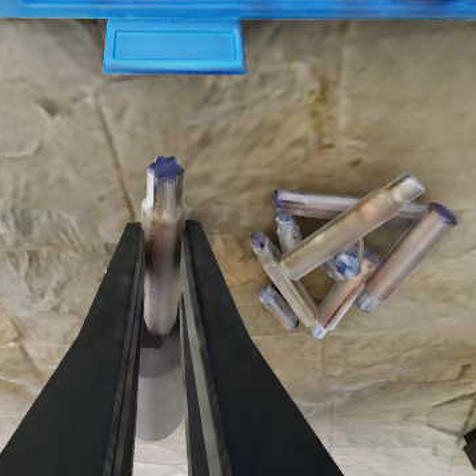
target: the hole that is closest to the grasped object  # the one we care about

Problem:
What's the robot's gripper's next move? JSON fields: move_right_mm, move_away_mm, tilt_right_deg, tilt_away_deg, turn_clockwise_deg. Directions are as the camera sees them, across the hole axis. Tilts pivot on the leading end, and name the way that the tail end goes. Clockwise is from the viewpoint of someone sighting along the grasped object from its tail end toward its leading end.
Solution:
{"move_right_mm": -3.0, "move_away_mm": -1.6, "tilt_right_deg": -1, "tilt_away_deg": 6, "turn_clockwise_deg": 0}
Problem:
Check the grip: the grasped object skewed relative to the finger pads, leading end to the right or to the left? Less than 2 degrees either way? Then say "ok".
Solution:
ok
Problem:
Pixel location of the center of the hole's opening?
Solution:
(150, 325)
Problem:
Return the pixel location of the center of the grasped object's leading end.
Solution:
(159, 318)
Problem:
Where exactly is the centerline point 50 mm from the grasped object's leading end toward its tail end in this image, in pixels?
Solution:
(163, 231)
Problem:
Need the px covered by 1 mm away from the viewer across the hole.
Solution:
3.5
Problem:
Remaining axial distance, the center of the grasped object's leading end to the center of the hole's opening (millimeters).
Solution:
0.8 mm
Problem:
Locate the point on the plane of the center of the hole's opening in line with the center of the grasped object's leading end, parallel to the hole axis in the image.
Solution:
(159, 319)
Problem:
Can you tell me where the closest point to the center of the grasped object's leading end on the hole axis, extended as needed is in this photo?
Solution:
(150, 324)
